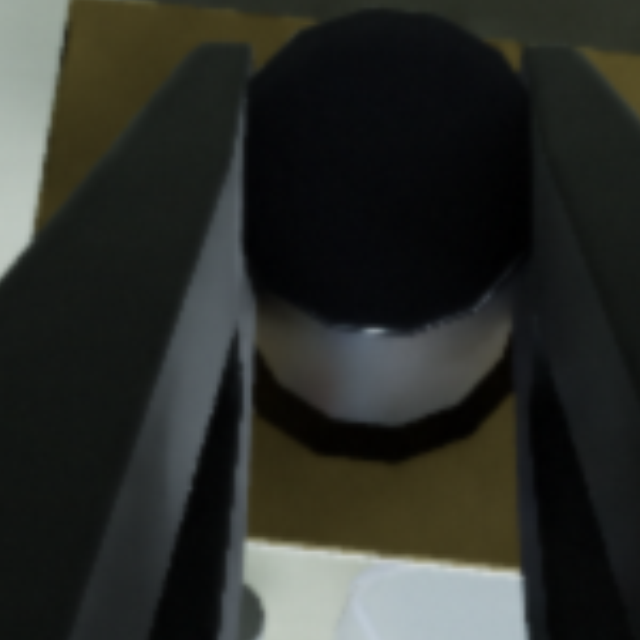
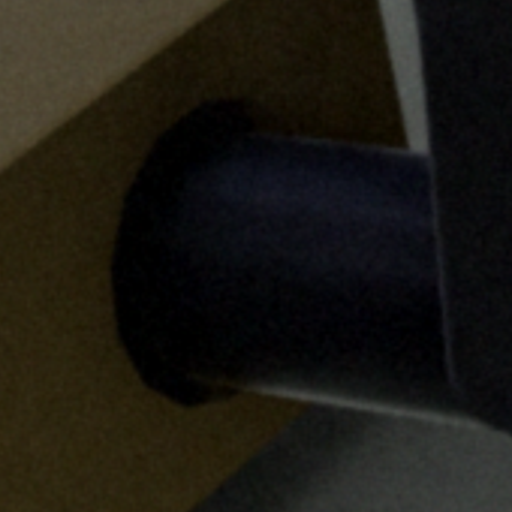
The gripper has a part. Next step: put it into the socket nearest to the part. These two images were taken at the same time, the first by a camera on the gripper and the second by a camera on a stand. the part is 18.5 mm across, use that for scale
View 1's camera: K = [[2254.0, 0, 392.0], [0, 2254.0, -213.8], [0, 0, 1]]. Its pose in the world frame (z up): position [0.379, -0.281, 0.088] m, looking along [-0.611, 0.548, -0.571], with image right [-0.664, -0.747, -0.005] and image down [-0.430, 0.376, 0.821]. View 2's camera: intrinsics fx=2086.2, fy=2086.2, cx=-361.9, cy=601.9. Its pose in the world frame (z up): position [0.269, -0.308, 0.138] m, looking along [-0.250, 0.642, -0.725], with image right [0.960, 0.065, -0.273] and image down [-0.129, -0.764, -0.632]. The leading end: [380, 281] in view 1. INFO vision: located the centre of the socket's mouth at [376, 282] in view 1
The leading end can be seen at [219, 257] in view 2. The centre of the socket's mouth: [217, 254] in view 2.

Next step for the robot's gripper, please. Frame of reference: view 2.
It's lined up and straight, so guide it straight in.
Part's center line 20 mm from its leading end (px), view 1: [383, 237]
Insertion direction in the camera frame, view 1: [0.00, 0.33, 0.94]
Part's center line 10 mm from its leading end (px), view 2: [331, 273]
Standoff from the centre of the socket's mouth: 0.3 mm
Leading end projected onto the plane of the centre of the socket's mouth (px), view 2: [215, 257]
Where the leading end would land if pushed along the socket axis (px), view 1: [380, 282]
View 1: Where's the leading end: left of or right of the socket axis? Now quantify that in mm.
0.3 mm right
